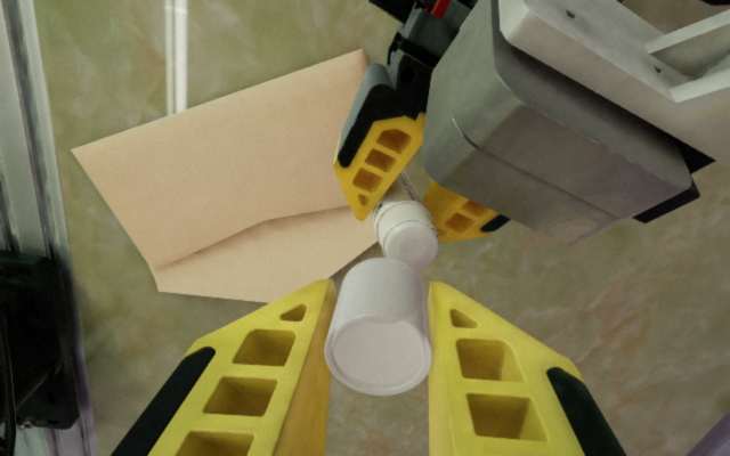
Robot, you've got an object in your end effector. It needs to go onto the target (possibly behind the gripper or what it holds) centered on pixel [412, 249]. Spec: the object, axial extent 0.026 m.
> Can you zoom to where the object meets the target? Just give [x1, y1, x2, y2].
[240, 160, 480, 400]
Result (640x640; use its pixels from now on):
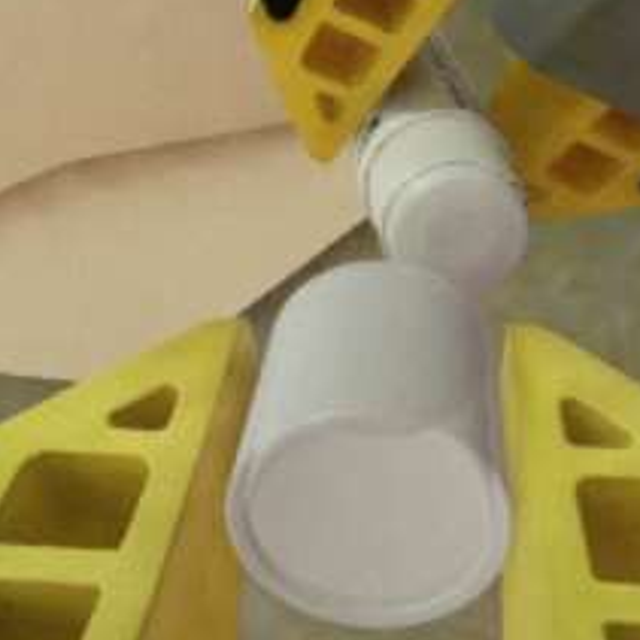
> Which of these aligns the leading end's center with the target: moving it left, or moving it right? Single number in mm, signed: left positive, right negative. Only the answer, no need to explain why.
-13.1
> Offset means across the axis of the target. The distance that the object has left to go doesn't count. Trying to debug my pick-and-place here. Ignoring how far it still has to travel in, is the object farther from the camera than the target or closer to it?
Closer
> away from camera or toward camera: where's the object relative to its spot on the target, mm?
toward camera, 3.9 mm
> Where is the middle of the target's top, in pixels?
(459, 240)
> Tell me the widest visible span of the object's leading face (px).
222 px
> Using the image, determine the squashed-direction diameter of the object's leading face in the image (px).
183 px
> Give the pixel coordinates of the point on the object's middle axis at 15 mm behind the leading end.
(373, 443)
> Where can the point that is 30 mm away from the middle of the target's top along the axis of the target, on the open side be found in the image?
(502, 367)
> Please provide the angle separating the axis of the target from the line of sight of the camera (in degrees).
30.4°
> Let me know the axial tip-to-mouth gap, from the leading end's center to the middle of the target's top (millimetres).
27.9 mm
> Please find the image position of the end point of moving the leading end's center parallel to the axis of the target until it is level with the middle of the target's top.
(363, 238)
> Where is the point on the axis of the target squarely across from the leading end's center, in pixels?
(498, 356)
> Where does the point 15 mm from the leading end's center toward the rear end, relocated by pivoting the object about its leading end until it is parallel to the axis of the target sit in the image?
(393, 444)
